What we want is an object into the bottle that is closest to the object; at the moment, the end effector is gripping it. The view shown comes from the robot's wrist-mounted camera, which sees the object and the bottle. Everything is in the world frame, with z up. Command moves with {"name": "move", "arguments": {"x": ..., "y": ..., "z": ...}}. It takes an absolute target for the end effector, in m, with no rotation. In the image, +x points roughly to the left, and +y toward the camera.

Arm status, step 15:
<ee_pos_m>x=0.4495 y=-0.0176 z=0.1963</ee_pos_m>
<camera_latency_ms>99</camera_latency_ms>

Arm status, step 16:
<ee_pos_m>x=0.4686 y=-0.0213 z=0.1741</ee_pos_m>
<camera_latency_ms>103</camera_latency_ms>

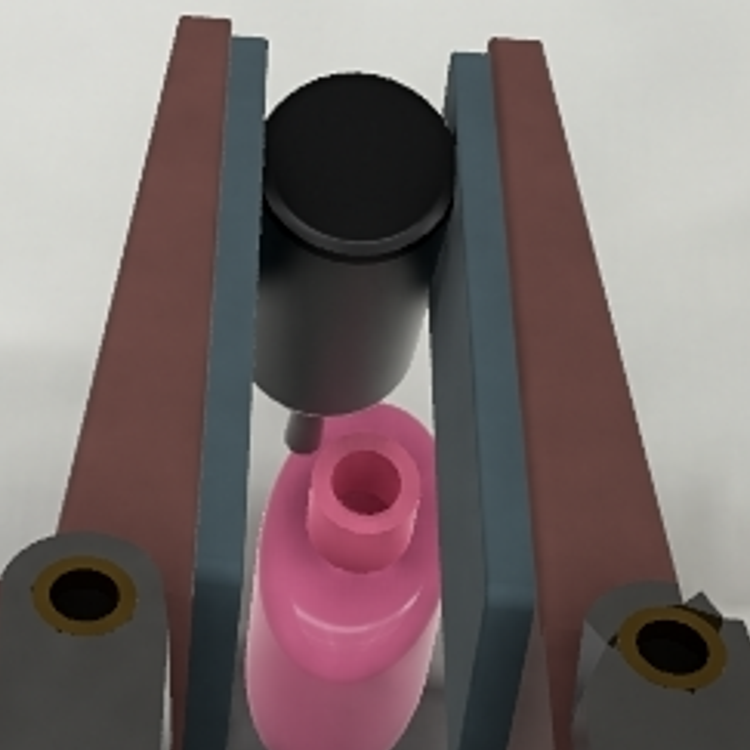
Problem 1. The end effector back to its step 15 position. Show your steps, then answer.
Now at x=0.4686 y=-0.0213 z=0.1741
Move by x=-0.0191 y=0.0037 z=0.0222
x: 0.4686 - 0.0191 = 0.4495
y: -0.0213 + 0.0037 = -0.0176
z: 0.1741 + 0.0222 = 0.1963
=> {"name": "move", "arguments": {"x": 0.4495, "y": -0.0176, "z": 0.1963}}
